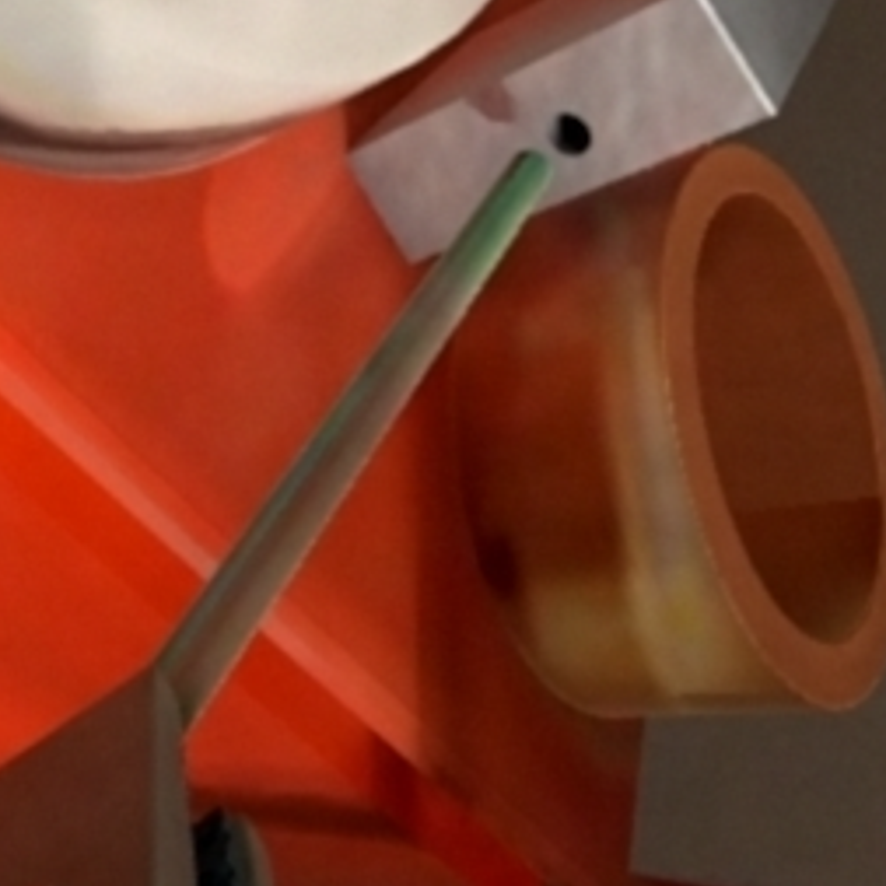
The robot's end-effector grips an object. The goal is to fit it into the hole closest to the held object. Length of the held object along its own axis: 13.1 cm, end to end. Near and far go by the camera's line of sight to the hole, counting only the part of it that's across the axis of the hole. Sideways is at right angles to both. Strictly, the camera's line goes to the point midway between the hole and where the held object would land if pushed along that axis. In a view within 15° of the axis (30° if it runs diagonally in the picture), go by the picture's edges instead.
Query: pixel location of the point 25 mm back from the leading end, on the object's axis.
(469, 259)
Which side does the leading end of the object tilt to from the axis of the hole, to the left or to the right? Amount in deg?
3° left
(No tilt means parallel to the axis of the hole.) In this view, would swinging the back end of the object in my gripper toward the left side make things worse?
No
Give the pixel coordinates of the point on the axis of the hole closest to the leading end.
(552, 155)
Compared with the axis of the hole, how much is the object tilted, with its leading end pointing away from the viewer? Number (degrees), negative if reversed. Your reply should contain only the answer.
-1
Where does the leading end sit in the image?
(532, 166)
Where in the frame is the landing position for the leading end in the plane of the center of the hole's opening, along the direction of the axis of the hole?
(549, 145)
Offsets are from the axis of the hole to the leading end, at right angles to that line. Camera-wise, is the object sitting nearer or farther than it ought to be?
farther
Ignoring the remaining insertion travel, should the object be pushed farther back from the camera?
No.
